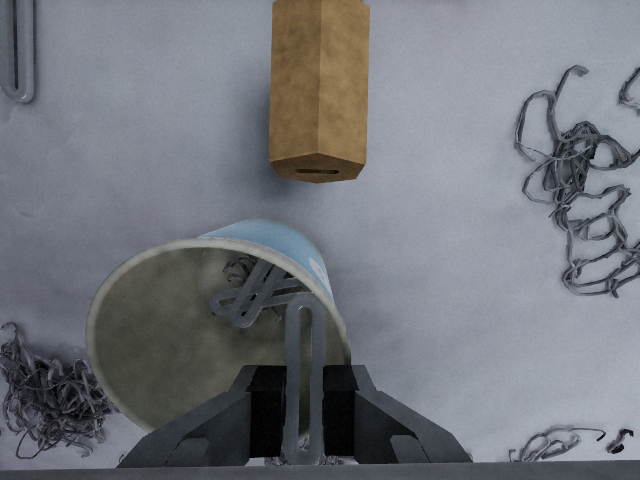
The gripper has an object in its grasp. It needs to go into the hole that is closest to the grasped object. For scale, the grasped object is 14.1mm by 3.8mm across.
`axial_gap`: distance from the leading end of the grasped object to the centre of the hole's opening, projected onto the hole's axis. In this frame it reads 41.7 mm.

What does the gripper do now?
Roll the object 10° clockwise, as seen from its back end. Shift the object 3 mm to the right and 1 mm nearer to the camera. Then guide it straight in.

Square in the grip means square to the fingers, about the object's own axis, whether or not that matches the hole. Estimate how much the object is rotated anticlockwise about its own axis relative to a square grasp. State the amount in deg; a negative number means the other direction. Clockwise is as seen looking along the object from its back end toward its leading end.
11

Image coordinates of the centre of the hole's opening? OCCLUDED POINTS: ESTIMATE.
(317,171)

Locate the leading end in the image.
(306,291)

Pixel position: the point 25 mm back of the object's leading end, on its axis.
(305,364)

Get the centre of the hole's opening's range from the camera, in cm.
8.4 cm

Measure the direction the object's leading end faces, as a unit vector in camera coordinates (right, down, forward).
[0.02, -1.00, 0.02]

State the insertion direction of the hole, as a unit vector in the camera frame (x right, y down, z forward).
[0.02, -1.00, 0.01]

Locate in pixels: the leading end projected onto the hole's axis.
(314,292)

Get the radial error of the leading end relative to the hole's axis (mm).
3
